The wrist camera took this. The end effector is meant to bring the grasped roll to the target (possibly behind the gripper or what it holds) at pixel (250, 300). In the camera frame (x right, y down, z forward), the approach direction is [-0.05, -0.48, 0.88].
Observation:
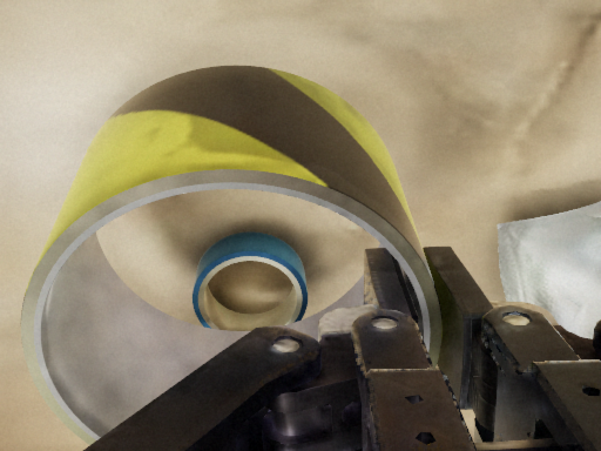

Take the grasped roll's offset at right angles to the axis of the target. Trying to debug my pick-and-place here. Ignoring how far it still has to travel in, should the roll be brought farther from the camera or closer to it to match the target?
Farther

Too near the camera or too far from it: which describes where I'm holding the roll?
Too near the camera.

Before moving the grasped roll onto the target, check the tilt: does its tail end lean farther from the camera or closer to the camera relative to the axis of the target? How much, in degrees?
Farther, 4°

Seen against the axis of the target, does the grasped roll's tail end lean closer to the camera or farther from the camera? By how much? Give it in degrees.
Farther, 4°
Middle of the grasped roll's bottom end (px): x=241, y=219
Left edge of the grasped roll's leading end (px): x=76, y=214
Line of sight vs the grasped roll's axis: 32°
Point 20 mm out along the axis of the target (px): x=249, y=342
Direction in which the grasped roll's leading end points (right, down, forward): [-0.05, -0.53, 0.84]
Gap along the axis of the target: 7.2 mm
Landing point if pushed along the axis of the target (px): x=241, y=207
